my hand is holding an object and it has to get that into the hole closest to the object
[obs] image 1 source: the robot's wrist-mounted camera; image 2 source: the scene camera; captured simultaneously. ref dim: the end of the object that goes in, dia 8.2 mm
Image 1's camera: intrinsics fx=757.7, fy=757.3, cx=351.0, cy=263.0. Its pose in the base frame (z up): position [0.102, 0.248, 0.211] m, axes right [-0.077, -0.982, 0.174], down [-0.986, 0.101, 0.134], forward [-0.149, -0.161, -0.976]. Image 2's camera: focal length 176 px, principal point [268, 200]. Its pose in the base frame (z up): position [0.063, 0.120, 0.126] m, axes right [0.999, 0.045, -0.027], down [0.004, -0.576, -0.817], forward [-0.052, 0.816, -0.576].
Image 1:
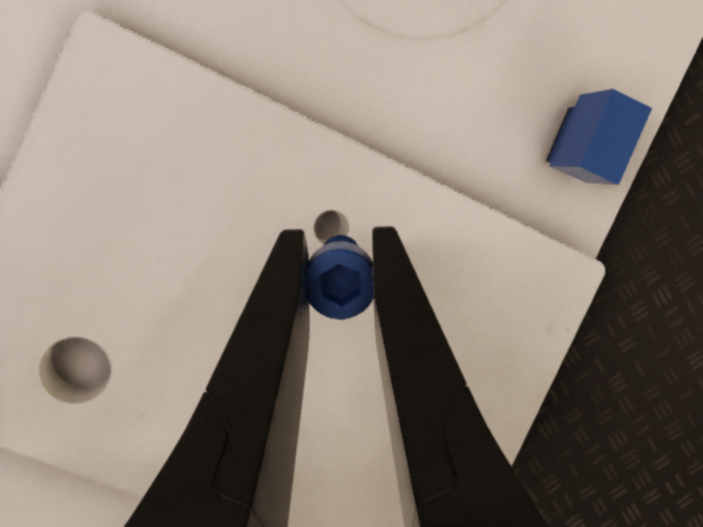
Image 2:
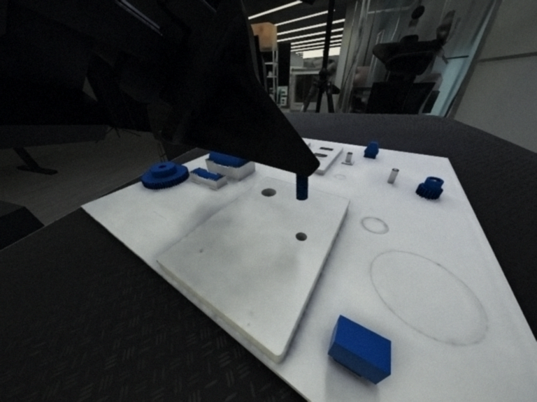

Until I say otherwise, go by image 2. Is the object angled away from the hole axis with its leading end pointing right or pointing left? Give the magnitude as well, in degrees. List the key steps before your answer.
Leading end at [302, 198]
10 mm back along its center line: [302, 184]
If it were straight, that would be at [303, 185]
The difference has a component of 1.3 px left
At about 1.49 px/mm, that's 1.3 / 1.49 = 0.9 mm
Its back end leans asin(0.9 / 10) = 5° that way, so its leading end points right
So: Right, 5°

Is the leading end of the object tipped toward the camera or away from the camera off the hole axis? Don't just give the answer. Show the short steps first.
Leading end at [302, 198]
10 mm back along its center line: [302, 184]
If it were straight, that would be at [303, 185]
The difference has a component of 1.1 px away from the camera
At about 0.73 px/mm, that's 1.1 / 0.73 = 1.5 mm
Its back end leans asin(1.5 / 10) = 9° that way, so its leading end points toward the camera
So: Toward

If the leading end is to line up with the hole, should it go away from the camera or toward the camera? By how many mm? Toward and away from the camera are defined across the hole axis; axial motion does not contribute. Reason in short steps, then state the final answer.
Leading end at [302, 198], hole at [301, 236]
Gap along the axis ≈ 35.3 mm
Pushed straight in, it lands at [298, 233]
Its miss has a component of 2.8 px away from the camera
Scale that way ≈ 0.88 px/mm
Offset = 2.8 / 0.88 = 3.2 mm
So: Toward, 3.2 mm
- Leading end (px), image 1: [340, 253]
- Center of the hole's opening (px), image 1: [331, 227]
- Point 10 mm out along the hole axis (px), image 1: [337, 231]
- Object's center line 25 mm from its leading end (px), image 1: [340, 281]
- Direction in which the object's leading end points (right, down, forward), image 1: [-0.01, -0.21, 0.98]
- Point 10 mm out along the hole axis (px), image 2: [302, 227]
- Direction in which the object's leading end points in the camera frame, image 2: [0.08, 0.90, 0.43]
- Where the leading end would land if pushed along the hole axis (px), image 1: [318, 237]

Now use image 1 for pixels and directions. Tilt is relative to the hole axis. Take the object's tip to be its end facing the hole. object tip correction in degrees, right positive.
-9

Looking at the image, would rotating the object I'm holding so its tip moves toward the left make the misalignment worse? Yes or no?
No
